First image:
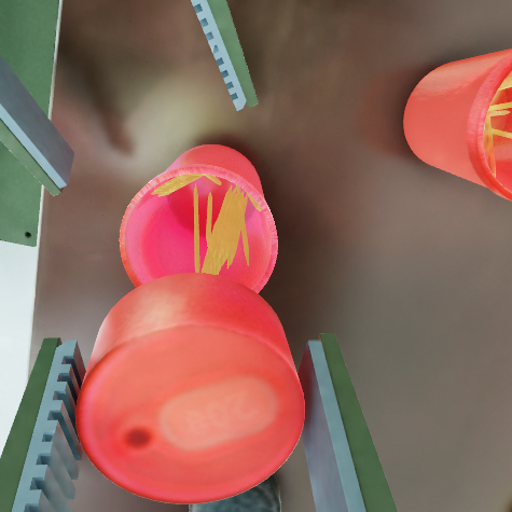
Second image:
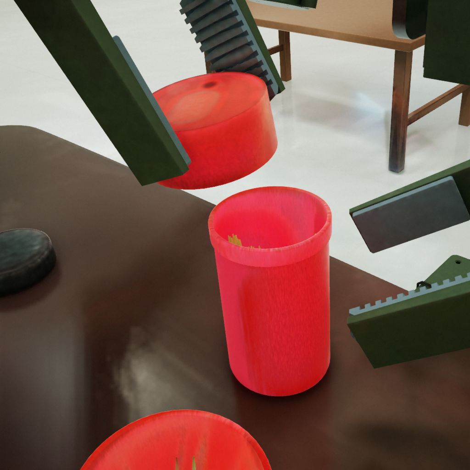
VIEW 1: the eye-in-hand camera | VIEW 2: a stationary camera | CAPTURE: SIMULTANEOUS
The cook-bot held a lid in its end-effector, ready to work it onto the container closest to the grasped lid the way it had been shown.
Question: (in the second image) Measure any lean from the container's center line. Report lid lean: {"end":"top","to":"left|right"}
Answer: {"end":"top","to":"left"}
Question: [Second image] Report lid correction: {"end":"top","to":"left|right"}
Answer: {"end":"top","to":"right"}
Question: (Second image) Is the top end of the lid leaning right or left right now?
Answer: Left
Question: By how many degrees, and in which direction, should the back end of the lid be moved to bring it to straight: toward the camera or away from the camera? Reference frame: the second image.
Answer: 2°, away from the camera
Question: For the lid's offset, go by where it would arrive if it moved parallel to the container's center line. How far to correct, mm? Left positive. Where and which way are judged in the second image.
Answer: -19.5 mm
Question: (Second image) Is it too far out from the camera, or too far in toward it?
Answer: Too far out from the camera, 14.1 mm.
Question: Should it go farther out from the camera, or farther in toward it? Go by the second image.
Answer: Farther in toward the camera, 14.1 mm.
